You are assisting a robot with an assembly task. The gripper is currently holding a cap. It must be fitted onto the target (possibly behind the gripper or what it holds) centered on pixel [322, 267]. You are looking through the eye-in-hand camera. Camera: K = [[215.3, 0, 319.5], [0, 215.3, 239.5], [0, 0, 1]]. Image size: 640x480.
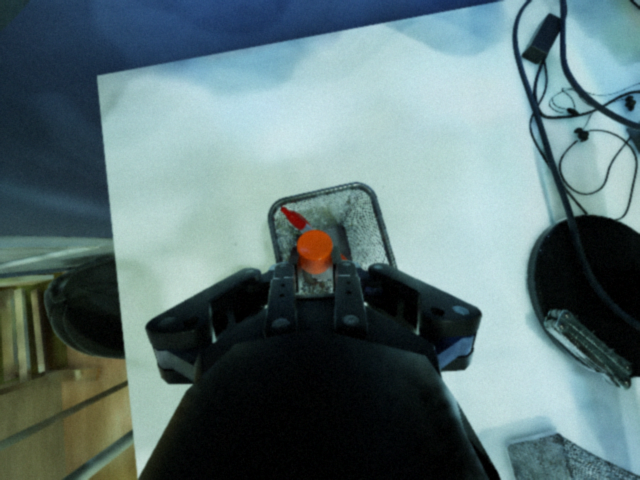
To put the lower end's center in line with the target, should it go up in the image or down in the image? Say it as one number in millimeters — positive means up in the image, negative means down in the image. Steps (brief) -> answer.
Lower end at x=315, y=259, target at x=322, y=267
Gap along the axis ≈ 8.4 mm
Pushed straight on, it lands at x=315, y=259
Its miss has a component of 7.8 px up in the image
Scale that way ≈ 1.15 px/mm
Offset = 7.8 / 1.15 = 6.8 mm
So: -6.8

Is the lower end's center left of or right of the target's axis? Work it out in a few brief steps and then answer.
Lower end at x=315, y=259, target at x=322, y=267
Gap along the axis ≈ 8.4 mm
Pushed straight on, it lands at x=315, y=259
Its miss has a component of 6.9 px left
Scale that way ≈ 1.14 px/mm
Offset = 6.9 / 1.14 = 6.1 mm
So: Left

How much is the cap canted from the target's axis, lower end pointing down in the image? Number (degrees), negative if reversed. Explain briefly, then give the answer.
Lower end at x=315, y=259
20 mm back along its center line: x=314, y=247
If it were straight, that would be at x=315, y=257
The difference has a component of 9.8 px up in the image
At about 1.32 px/mm, that's 9.8 / 1.32 = 7.4 mm
Its top leans asin(7.4 / 20) = 22° that way, so its lower end points down in the image
So: 22

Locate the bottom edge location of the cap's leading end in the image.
x=315, y=274

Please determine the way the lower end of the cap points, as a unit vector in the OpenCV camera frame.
[0.01, 0.52, 0.85]

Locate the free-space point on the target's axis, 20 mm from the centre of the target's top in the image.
x=323, y=266

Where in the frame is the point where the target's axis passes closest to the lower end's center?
x=322, y=267
